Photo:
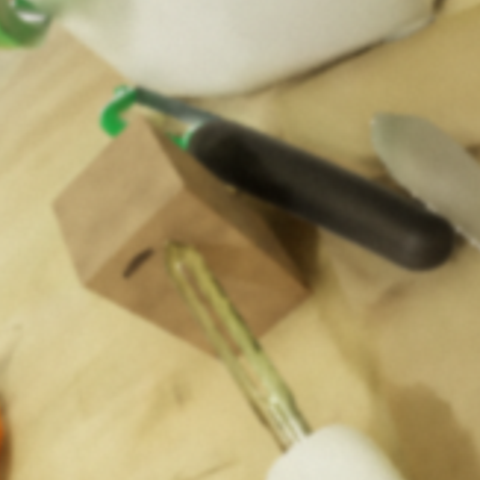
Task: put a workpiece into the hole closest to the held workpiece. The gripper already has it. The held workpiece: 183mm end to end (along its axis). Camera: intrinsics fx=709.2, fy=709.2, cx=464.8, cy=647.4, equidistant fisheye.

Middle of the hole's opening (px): (137, 262)
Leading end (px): (166, 241)
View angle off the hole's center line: 41°
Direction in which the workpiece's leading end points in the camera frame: [-0.56, -0.83, -0.05]
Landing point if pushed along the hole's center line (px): (162, 234)

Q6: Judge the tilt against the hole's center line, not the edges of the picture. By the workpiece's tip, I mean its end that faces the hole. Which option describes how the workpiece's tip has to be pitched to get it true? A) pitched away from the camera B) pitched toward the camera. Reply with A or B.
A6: A

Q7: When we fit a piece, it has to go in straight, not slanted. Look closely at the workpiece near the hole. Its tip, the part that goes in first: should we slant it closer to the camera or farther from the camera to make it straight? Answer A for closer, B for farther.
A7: B

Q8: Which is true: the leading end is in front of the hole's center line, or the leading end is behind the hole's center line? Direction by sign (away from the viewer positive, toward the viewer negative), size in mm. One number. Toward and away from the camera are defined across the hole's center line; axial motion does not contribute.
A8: -4.4

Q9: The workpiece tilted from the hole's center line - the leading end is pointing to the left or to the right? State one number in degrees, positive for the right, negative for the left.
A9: -4

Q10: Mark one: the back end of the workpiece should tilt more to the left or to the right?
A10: left

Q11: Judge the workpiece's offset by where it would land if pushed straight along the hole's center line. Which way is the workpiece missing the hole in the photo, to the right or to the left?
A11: It's missing it to the right.

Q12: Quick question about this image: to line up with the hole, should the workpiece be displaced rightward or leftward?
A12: It should be displaced leftward.
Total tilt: 12°
